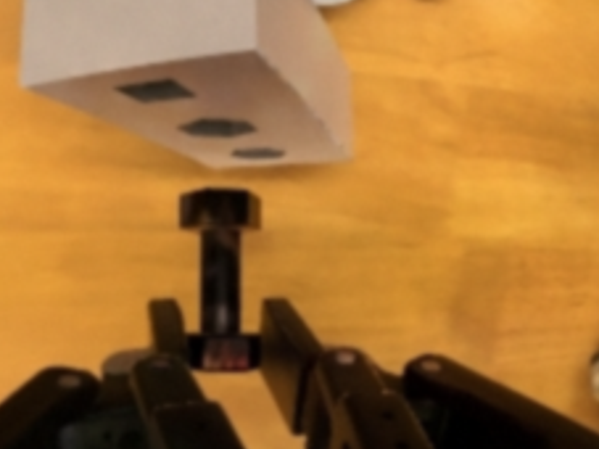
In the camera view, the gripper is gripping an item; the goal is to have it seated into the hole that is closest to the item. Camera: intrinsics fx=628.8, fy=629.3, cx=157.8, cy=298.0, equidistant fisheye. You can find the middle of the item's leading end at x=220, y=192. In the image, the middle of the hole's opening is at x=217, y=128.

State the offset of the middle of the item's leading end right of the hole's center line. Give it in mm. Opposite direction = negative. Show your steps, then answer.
Leading end at x=220, y=192, hole at x=217, y=128
Gap along the axis ≈ 18.2 mm
Pushed straight in, it lands at x=220, y=128
Its miss has a component of 2.7 px right
Scale that way ≈ 3.6 px/mm
Offset = 2.7 / 3.6 = 0.8 mm
Answer: +0.8
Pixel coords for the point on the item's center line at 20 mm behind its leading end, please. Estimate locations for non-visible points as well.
x=220, y=265
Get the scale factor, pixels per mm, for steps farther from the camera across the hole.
0.8
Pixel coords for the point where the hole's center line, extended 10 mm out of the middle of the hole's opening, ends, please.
x=217, y=163
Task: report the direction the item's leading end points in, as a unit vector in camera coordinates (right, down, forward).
[0.01, -1.00, 0.02]
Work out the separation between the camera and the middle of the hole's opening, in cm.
17.7 cm
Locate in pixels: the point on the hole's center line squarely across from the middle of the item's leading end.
x=217, y=192
